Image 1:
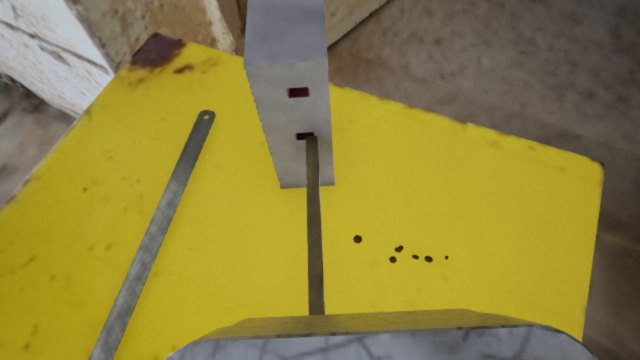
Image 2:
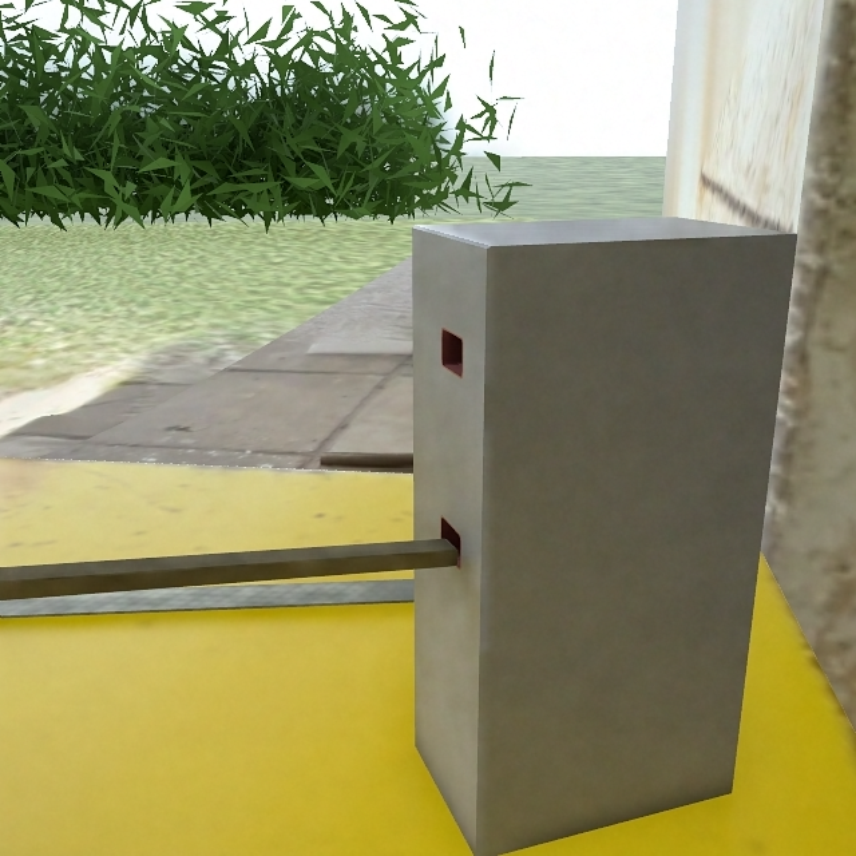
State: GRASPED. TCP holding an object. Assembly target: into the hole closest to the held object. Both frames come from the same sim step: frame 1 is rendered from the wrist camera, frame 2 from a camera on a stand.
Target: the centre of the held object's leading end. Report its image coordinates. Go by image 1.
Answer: (311, 137)

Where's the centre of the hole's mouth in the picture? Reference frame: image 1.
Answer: (305, 136)

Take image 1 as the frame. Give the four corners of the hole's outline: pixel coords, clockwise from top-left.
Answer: (295, 133), (313, 132), (314, 139), (296, 140)

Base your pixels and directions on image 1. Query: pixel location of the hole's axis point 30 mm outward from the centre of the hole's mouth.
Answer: (306, 187)

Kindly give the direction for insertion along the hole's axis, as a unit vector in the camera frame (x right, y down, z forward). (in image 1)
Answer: [-0.04, -0.87, 0.49]

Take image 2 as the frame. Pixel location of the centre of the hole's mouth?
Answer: (450, 542)

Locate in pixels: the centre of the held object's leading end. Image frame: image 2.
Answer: (452, 552)

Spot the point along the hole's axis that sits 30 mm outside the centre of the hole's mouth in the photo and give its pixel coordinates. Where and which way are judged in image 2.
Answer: (277, 567)

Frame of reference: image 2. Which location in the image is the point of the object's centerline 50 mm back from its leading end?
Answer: (143, 573)

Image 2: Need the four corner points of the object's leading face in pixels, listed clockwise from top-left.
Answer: (446, 537), (459, 550), (458, 567), (445, 554)

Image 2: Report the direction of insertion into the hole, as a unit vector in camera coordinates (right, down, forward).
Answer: [0.94, -0.10, 0.32]

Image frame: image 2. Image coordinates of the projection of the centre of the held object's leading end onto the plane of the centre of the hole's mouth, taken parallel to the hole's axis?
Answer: (457, 551)

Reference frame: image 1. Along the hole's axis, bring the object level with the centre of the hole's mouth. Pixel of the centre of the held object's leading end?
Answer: (311, 136)

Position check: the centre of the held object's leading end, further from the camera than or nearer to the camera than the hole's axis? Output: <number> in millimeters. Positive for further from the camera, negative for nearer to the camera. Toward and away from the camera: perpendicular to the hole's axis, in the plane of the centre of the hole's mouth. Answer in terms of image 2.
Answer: -3.0

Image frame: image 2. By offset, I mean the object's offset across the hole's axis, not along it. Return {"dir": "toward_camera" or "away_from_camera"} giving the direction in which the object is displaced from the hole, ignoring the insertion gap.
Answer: {"dir": "toward_camera"}

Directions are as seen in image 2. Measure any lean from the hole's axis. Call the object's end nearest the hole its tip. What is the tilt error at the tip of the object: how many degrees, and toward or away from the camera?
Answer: 2° away from the camera

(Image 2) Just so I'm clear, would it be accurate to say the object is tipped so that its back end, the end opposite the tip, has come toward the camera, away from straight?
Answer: Yes

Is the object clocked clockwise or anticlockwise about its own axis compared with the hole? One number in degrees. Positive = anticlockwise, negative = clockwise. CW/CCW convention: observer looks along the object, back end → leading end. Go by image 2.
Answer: 3

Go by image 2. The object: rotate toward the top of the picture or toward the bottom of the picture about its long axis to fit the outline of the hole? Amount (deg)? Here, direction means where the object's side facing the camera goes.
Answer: Down, 3°

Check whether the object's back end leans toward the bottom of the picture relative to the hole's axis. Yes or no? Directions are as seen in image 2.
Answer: No
